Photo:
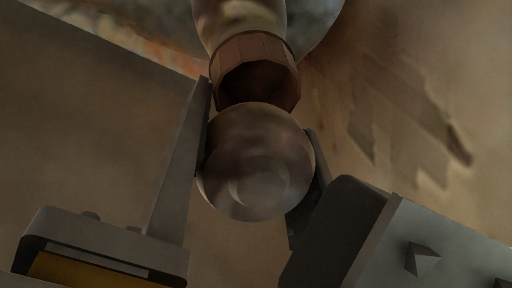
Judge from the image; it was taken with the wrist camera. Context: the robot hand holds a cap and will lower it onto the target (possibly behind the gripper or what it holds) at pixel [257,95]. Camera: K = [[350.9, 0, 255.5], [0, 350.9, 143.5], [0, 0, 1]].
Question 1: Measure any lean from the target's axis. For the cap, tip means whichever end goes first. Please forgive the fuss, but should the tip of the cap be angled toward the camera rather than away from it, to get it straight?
Yes
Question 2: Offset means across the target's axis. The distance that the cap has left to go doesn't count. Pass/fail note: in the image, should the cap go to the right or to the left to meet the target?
To the right
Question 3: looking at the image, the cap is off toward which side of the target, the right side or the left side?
the left side
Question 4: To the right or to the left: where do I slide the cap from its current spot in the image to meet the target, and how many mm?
To the right, 7 mm
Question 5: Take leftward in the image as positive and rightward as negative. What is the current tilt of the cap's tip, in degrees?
3°
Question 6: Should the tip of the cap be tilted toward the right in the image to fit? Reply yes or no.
yes
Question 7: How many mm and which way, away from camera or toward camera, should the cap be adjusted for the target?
10 mm toward the camera.
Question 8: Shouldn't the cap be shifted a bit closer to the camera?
Yes
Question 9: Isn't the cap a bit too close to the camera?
No
